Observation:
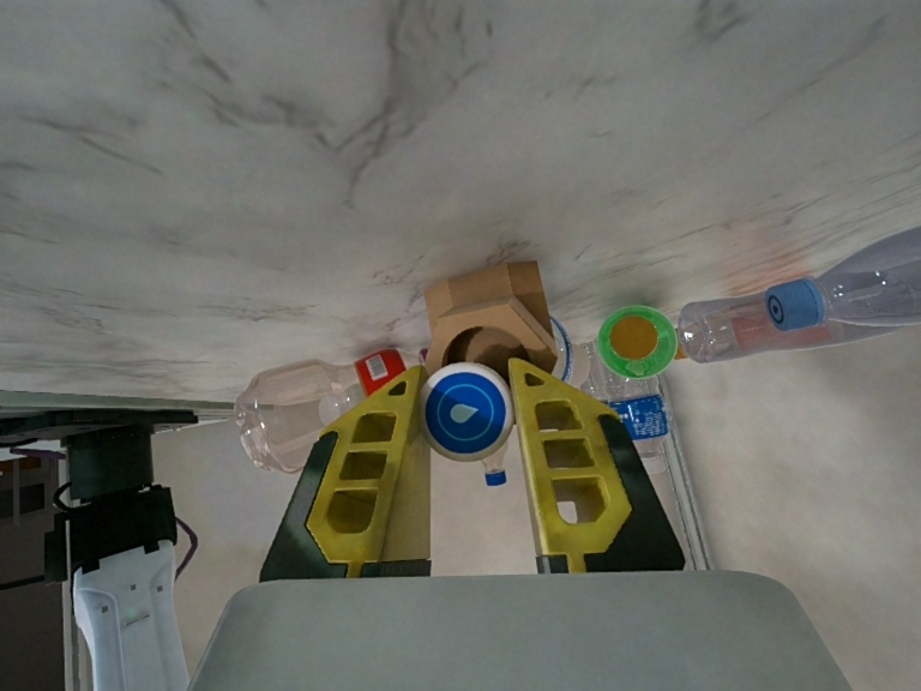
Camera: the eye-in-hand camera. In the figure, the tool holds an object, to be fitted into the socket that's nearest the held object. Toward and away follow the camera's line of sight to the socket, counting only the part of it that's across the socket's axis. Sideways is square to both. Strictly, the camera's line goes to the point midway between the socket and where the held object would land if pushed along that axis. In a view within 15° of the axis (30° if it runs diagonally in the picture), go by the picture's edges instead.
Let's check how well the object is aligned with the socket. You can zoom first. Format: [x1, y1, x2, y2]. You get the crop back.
[350, 250, 620, 520]
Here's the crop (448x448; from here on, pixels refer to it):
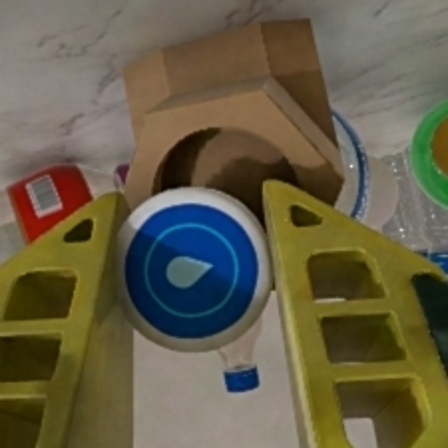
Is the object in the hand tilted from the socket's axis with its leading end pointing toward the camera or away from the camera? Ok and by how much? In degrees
19° away
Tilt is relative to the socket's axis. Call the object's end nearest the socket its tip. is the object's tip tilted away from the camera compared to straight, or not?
yes
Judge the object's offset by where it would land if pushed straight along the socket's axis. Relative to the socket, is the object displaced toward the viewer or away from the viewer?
Away from the viewer
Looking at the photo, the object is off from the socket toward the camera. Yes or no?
No
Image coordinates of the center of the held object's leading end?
[195, 262]
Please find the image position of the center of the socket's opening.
[224, 200]
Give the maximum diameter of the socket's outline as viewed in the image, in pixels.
151
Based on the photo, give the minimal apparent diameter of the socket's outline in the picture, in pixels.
142
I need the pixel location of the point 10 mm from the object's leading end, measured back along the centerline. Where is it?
[192, 267]
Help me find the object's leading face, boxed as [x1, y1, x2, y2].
[120, 187, 270, 339]
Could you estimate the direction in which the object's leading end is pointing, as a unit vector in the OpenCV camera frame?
[0.07, 0.07, 0.99]
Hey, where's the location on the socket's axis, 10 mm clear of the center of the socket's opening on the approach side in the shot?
[218, 215]
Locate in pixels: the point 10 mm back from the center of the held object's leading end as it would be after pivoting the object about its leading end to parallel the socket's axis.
[186, 283]
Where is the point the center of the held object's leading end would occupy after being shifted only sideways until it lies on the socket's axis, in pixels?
[218, 215]
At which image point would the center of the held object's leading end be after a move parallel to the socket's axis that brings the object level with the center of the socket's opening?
[203, 245]
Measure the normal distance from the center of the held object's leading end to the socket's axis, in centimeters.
1.1
